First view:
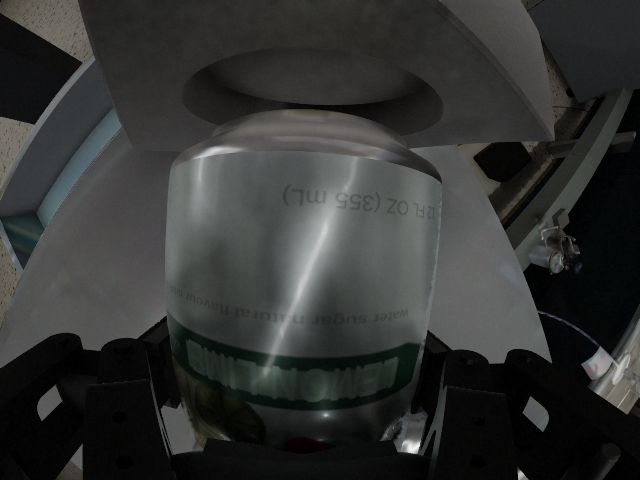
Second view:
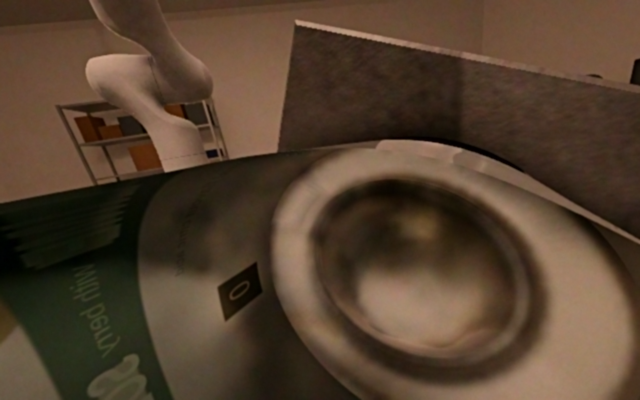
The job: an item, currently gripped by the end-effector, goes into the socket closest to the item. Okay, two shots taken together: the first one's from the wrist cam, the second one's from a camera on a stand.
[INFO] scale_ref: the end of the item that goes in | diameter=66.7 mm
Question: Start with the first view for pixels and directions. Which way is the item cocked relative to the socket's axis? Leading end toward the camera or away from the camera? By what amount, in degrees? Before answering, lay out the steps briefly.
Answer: Leading end at (308, 143)
50 mm back along its center line: (297, 333)
If it were straight, that would be at (299, 327)
The difference has a component of 7.0 px toward the camera
At about 1.59 px/mm, that's 7.0 / 1.59 = 4.4 mm
Its back end leans asin(4.4 / 50) = 5° that way, so its leading end points away from the camera
Answer: Away, 5°
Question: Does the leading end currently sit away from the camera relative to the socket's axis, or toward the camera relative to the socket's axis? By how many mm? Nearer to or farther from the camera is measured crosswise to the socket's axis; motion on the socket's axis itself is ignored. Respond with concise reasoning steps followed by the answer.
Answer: The first view: leading end at (308, 143), socket at (311, 112)
The second view: leading end at (394, 274), socket at (402, 257)
Let g be the gap along the axis, d the offset away from the first view's camera, and s the offset to the right in the first view
s ≈ -0.1 mm
In the first view it looks 8.3 mm out along the axis: 0.95 g + 0.31 d = 8.3
In the second view it looks 4.7 mm out along the axis: 0.58 g + 0.76 d - 0.29 s = 4.7
Solving: g = 9.0 mm, d = -0.7 mm
Answer: Toward, 0.7 mm
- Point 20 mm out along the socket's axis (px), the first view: (306, 185)
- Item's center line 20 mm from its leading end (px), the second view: (367, 335)
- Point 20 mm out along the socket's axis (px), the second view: (384, 309)
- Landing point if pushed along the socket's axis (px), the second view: (401, 256)
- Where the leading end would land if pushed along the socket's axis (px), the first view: (310, 111)
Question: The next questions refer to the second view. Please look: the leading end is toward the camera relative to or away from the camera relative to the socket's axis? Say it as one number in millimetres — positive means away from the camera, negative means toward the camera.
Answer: -0.5
